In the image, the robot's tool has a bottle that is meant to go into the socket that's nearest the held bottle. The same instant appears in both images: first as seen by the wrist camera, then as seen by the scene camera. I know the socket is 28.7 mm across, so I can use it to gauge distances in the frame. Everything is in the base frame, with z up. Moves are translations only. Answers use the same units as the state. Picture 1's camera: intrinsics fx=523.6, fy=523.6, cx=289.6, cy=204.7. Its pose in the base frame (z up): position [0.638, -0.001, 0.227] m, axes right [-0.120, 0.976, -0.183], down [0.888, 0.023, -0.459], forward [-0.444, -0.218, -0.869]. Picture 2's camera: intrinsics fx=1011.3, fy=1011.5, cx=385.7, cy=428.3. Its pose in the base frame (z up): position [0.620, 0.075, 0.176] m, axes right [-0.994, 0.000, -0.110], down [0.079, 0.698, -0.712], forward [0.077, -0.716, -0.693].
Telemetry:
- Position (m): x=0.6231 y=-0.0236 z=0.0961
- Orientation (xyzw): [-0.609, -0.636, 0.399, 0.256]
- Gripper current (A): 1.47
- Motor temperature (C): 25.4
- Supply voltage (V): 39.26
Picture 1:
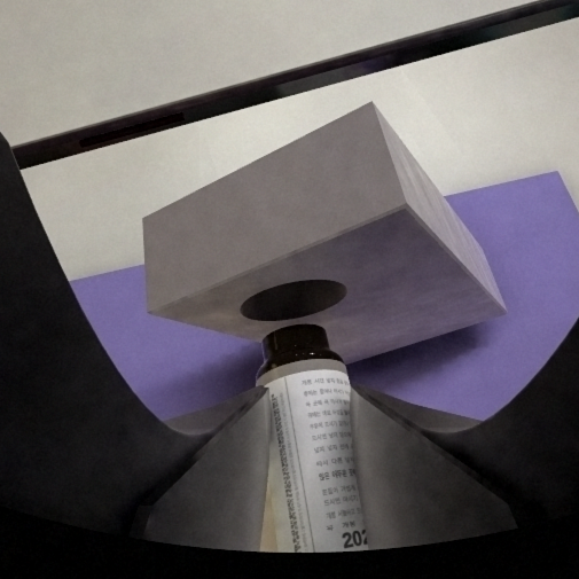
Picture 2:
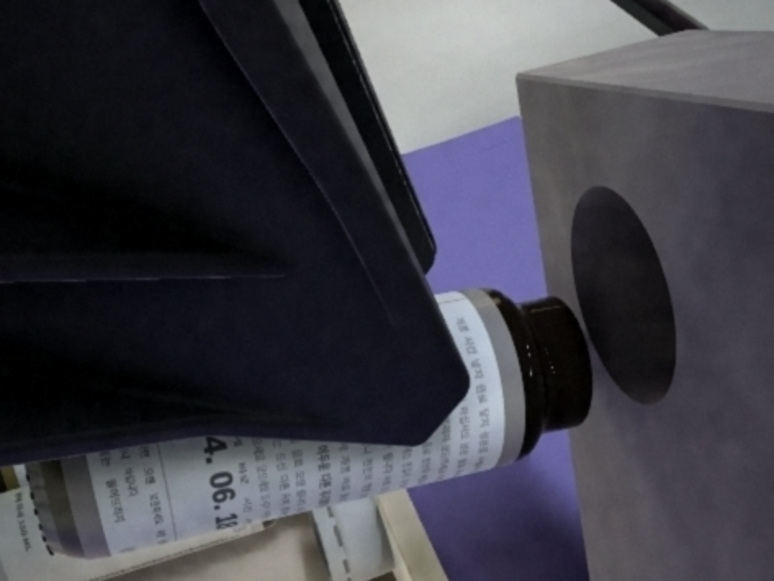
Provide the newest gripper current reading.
1.47 A

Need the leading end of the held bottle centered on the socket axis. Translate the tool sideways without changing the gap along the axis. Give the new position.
x=0.6221 y=-0.0205 z=0.1073

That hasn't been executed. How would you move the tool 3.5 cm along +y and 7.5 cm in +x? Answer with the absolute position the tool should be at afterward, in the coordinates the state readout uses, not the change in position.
x=0.6981 y=0.0114 z=0.0961
